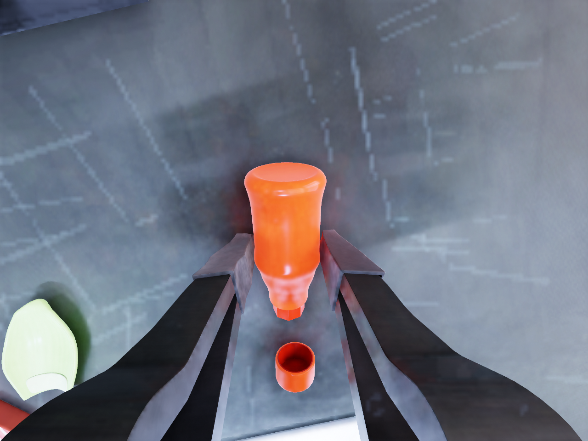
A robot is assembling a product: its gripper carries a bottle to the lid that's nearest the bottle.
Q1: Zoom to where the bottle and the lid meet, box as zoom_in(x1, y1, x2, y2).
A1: zoom_in(170, 181, 430, 441)
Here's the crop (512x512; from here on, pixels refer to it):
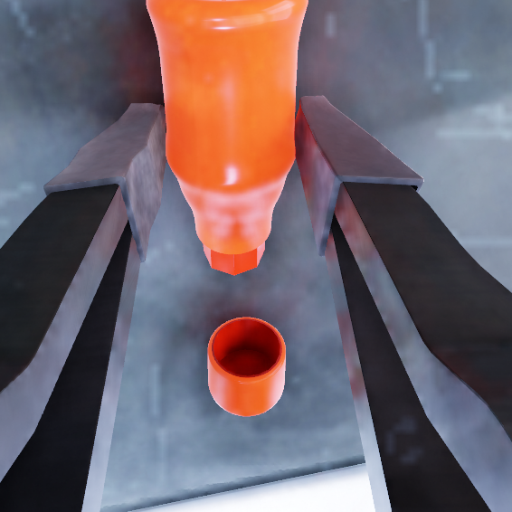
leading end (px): (234, 249)
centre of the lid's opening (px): (246, 346)
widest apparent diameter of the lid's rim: 66 px
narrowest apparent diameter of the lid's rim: 55 px
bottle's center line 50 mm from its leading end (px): (229, 81)
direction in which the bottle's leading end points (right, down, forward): [0.01, 0.88, 0.48]
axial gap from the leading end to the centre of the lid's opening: 23.9 mm
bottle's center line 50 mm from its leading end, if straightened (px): (235, 63)
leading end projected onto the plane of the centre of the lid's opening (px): (233, 324)
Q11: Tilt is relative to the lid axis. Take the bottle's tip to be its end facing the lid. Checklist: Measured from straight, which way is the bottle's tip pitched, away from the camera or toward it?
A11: The tip is pitched 12° away from the camera.
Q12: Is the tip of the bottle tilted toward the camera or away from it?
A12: away
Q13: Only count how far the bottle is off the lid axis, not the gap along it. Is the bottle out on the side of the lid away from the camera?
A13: Yes
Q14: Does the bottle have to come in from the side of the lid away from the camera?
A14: Yes
